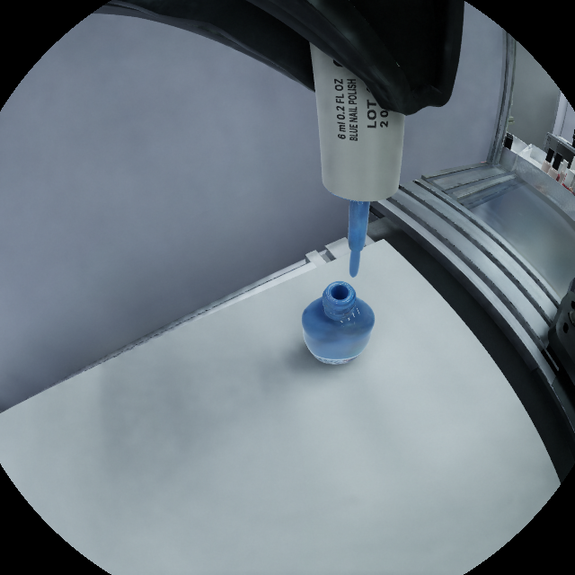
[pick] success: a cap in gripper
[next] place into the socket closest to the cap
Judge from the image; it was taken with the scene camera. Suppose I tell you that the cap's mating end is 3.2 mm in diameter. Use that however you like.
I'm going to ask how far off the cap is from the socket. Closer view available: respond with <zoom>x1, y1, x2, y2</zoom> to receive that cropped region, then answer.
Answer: <zoom>310, 200, 440, 330</zoom>
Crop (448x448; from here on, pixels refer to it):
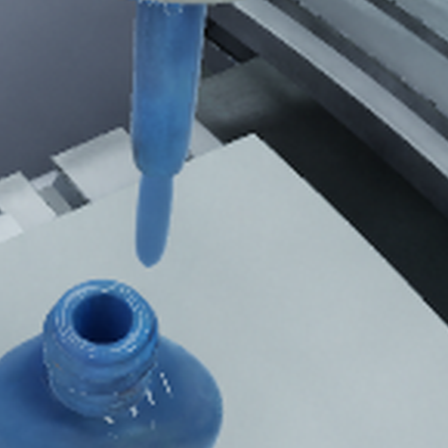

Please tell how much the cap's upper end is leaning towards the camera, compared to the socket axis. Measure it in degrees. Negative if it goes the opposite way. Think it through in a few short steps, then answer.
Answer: If it were straight, the cap would be seen about 40° from end-on
It's seen about 37° from end-on
Its upper end leans 40 - 37 = 3° nearer to the camera, so its leading end points further from the camera
Final answer: 3

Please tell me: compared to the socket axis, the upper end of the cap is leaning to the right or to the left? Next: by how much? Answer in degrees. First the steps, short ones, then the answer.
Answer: Leading end at (148, 261)
20 mm back along its center line: (164, 99)
If it were straight, that would be at (162, 92)
The difference has a component of 1.9 px to the right
At about 13.19 px/mm, that's 1.9 / 13.19 = 0.1 mm
Its upper end leans asin(0.1 / 20) = 0° that way
Final answer: 0°

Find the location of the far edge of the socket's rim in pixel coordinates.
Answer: (104, 293)

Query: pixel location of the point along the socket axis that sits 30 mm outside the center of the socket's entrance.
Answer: (107, 87)

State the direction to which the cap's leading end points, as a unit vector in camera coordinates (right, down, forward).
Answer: [0.16, 0.56, 0.81]

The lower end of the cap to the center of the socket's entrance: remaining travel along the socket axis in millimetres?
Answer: 10.2 mm

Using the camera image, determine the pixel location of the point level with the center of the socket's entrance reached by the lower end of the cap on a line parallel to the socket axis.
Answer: (141, 324)

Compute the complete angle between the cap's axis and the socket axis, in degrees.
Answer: 2°
